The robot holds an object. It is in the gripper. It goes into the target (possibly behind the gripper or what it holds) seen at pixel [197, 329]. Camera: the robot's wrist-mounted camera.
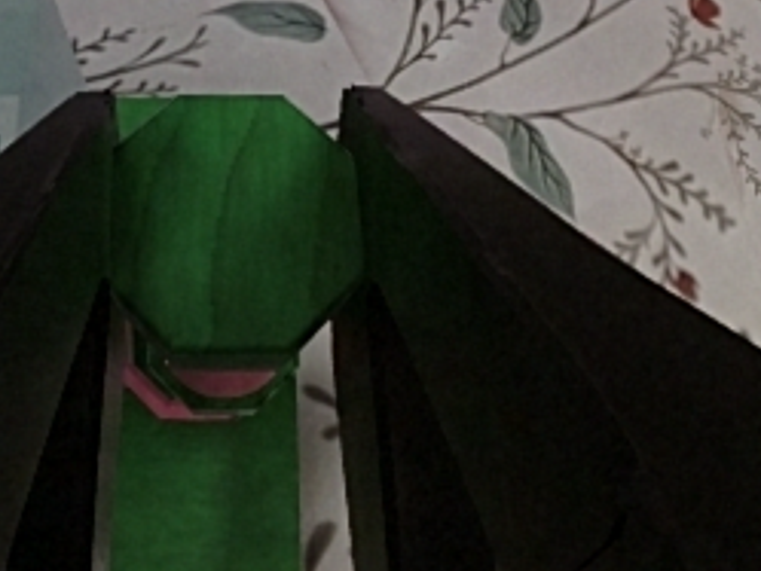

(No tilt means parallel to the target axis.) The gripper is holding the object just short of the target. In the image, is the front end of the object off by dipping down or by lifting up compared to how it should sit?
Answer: down
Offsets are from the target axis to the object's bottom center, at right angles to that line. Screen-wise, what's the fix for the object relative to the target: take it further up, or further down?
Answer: Take it further up on the screen.
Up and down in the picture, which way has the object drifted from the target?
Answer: Down
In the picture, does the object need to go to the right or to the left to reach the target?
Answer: It needs to go to the left.
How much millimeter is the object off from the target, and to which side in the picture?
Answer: 4.5 mm to the right
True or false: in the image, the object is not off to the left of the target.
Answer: True
